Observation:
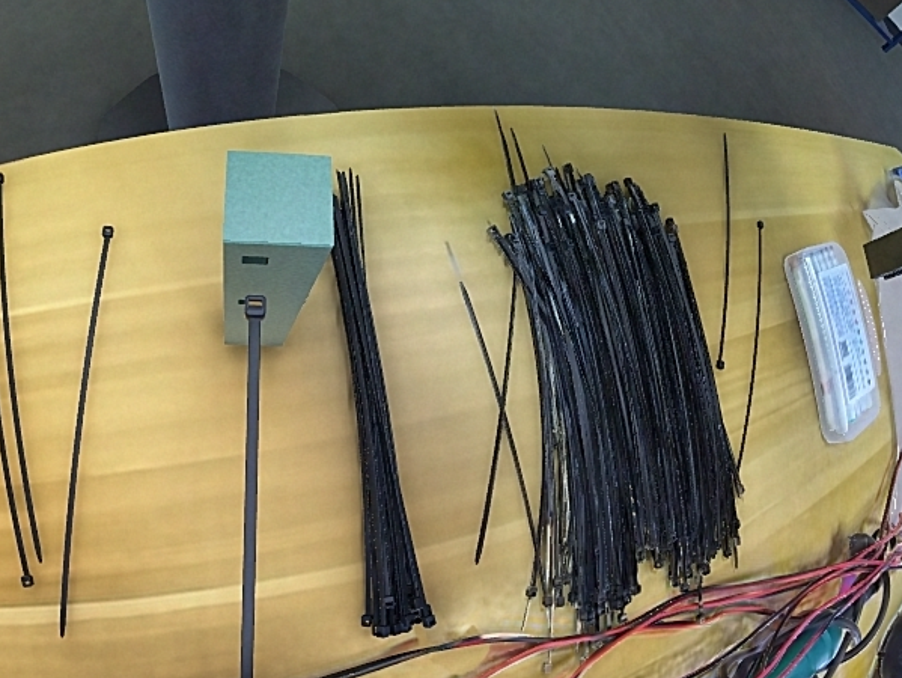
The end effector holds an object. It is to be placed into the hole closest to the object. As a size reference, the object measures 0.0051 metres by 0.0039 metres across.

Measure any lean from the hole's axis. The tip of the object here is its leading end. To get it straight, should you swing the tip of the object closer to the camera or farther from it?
closer

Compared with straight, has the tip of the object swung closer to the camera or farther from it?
farther

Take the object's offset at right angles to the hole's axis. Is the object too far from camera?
No

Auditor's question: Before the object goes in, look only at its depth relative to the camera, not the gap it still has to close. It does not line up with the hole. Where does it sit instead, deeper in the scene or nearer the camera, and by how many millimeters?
Nearer the camera, 7 mm

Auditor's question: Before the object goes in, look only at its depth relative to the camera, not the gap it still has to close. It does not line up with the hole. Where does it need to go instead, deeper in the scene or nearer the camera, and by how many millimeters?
Deeper in the scene, 7 mm
